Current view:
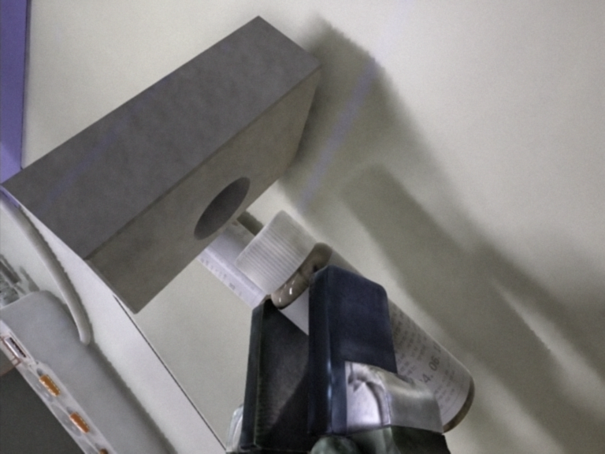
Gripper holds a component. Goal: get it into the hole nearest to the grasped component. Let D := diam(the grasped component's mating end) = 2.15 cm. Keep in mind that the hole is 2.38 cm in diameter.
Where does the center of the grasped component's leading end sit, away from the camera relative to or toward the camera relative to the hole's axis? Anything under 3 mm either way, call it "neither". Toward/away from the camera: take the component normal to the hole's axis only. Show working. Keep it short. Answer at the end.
Leading end at (257, 235), hole at (223, 209)
Gap along the axis ≈ 13.4 mm
Pushed straight in, it lands at (222, 206)
Its miss has a component of 1.9 px toward the camera
Scale that way ≈ 1.04 px/mm
Offset = 1.9 / 1.04 = 1.8 mm
Answer: neither
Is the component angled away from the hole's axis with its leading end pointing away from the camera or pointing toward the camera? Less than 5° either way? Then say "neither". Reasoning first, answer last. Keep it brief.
If it were straight, the component would be seen about 79° from end-on
It's seen about 92° from end-on
Its tail end leans 92 - 79 = 13° away from the camera, so its leading end points toward the camera
Answer: toward
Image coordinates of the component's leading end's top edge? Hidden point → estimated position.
(281, 208)
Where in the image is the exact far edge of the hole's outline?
(231, 216)
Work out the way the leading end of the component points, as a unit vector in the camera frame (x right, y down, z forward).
[-0.74, -0.66, -0.10]
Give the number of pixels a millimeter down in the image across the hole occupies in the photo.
3.4
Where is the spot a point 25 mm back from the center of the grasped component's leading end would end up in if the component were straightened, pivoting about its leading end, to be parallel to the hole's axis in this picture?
(324, 292)
